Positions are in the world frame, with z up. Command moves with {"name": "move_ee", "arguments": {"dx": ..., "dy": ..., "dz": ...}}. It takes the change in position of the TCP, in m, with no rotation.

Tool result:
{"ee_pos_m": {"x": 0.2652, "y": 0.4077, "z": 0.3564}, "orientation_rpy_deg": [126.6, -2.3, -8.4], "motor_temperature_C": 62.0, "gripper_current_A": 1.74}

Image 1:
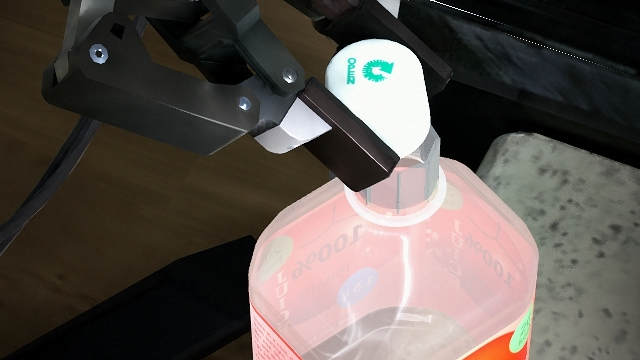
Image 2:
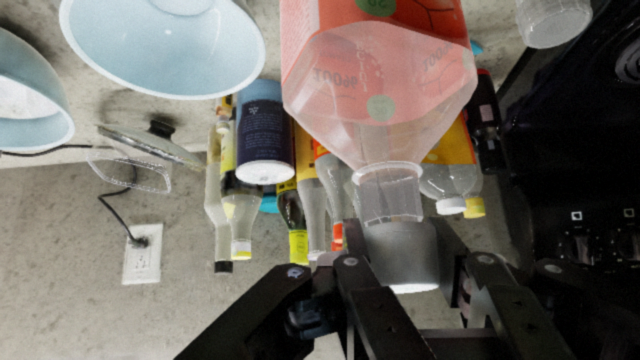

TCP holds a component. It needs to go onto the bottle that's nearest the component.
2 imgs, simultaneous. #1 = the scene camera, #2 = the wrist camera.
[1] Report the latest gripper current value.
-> 1.74 A
